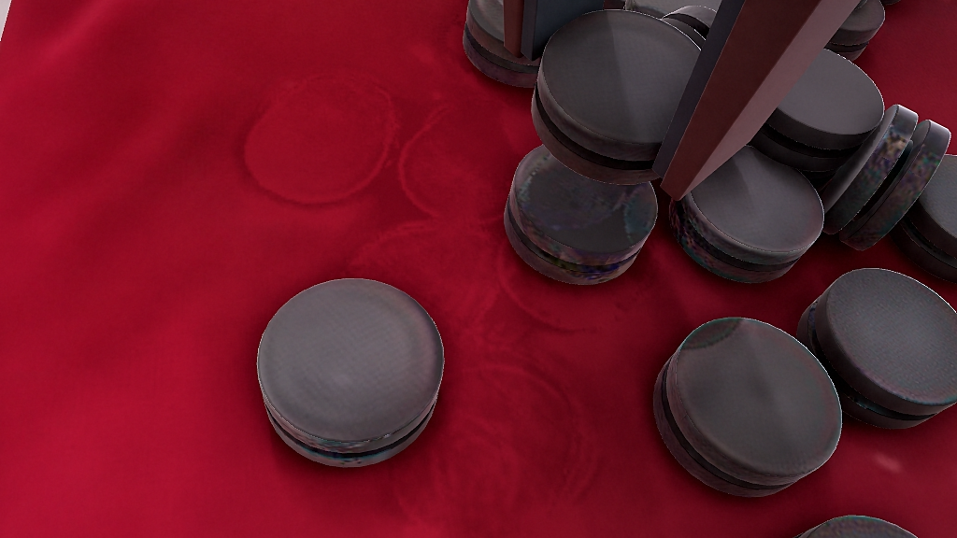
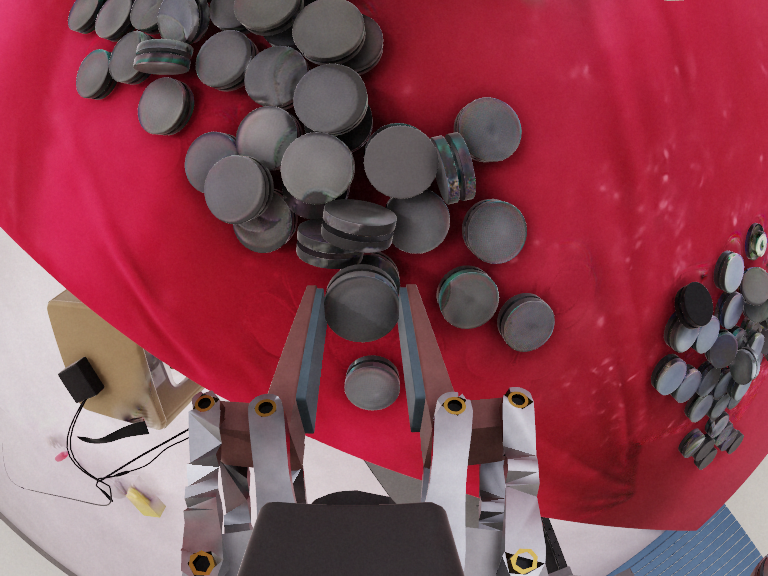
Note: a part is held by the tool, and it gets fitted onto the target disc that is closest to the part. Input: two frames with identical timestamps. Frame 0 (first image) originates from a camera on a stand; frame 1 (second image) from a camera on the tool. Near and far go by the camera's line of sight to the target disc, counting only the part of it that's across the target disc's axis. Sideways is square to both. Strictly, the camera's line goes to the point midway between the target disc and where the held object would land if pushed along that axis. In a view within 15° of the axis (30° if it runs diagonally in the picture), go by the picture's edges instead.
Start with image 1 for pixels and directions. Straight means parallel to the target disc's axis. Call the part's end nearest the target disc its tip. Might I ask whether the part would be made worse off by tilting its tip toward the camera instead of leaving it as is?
No

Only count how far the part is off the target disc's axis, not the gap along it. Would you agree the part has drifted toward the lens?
No

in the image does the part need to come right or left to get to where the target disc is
right

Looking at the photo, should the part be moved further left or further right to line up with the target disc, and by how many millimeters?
Further right, 1.1 mm

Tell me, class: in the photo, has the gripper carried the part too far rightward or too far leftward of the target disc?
It has carried it too far leftward.
